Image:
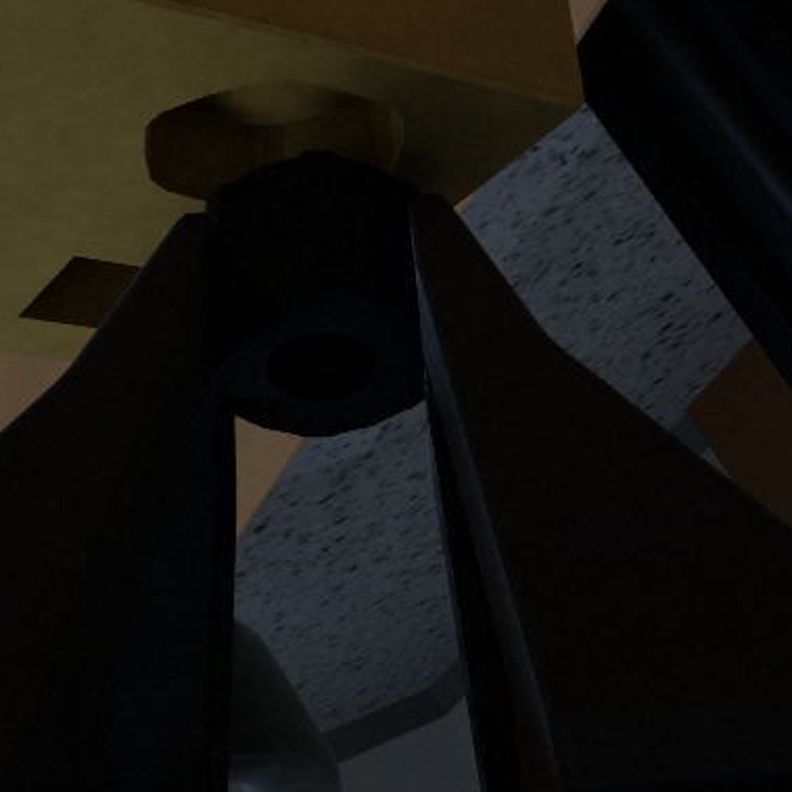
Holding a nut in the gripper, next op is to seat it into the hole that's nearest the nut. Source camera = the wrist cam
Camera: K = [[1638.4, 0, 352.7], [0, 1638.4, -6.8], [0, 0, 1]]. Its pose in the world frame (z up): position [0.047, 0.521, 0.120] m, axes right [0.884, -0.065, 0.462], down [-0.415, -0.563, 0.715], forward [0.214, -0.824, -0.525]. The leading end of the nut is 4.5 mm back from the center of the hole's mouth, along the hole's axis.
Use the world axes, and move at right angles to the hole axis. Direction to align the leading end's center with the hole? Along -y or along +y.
+y

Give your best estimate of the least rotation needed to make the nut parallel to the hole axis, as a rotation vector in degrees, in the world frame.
[14, -1, 6]

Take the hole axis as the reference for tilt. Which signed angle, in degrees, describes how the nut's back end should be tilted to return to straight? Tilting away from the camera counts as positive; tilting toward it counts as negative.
+15.6°

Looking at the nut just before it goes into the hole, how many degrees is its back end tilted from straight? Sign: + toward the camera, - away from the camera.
+15.6°

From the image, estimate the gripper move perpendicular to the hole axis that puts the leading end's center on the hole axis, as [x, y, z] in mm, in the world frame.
[-2.7, 6.7, -1.1]

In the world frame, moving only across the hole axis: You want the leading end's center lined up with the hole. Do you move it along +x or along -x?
-x

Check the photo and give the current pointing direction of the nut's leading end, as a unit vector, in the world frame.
[0.39, -0.25, -0.89]

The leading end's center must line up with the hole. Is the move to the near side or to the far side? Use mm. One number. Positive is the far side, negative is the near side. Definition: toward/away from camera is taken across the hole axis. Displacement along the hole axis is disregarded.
-6.4

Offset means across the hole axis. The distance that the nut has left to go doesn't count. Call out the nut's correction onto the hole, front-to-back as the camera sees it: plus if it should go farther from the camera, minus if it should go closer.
-6.4 mm

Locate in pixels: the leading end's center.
(314, 225)

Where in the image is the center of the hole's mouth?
(274, 150)

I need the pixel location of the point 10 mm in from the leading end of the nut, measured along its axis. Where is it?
(318, 312)

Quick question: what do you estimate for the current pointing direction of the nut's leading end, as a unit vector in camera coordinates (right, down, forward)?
[-0.05, -0.65, 0.76]

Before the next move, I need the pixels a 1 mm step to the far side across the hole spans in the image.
5.3

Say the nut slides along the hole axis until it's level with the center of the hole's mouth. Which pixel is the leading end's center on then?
(312, 181)
